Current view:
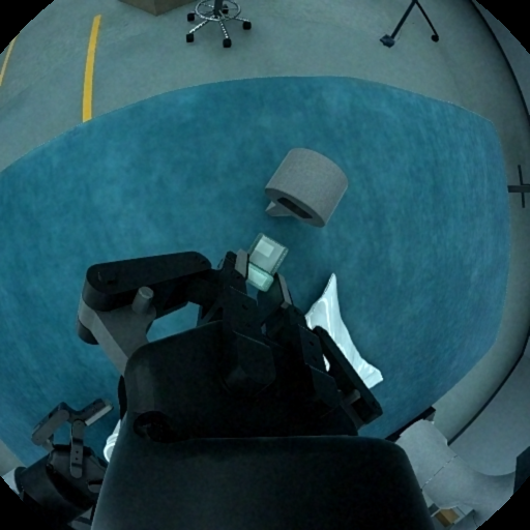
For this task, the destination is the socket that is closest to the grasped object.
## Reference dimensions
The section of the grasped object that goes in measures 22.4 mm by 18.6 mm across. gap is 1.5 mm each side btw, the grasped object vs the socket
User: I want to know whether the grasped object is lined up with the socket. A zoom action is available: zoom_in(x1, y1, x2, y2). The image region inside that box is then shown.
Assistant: zoom_in(230, 170, 390, 330)
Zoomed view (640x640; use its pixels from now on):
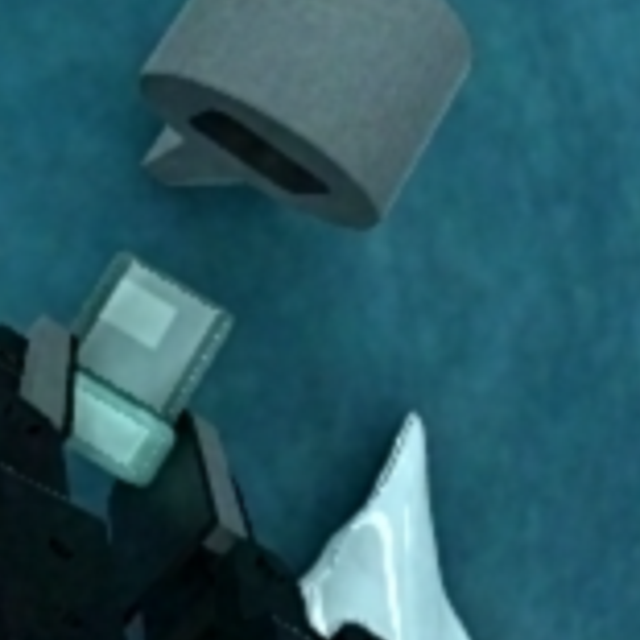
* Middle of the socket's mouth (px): (257, 154)
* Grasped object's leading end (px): (175, 288)
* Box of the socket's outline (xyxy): [182, 106, 337, 196]
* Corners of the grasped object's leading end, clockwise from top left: (119, 244), (239, 316), (225, 327), (119, 263)
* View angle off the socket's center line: 75.8 degrees
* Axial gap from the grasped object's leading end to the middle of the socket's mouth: 28.1 mm
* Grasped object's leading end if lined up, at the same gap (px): (174, 288)
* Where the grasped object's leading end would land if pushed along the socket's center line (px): (259, 151)

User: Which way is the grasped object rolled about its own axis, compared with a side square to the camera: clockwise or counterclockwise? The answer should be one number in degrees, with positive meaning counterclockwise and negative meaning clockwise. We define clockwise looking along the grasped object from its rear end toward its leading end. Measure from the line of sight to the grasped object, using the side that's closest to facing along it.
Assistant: 1.1

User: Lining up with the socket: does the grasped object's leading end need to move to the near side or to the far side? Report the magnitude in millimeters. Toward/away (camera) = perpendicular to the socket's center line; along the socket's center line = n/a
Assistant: Unclear from this view: somewhere between 4.0 mm to the near side and 9.0 mm to the far side. I'd look again from closer, or from another side.

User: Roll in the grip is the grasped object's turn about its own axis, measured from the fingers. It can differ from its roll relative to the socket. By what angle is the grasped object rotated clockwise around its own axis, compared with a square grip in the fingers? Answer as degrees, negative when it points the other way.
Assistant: -16.4

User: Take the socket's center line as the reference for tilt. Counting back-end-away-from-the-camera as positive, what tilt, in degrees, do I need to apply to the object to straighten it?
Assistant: 4.1 degrees

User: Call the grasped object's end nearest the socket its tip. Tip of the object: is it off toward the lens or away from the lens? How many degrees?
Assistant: Away from the lens, 4.1°

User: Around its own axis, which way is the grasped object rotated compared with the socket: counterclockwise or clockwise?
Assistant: Counterclockwise
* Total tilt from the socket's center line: 4.1 degrees
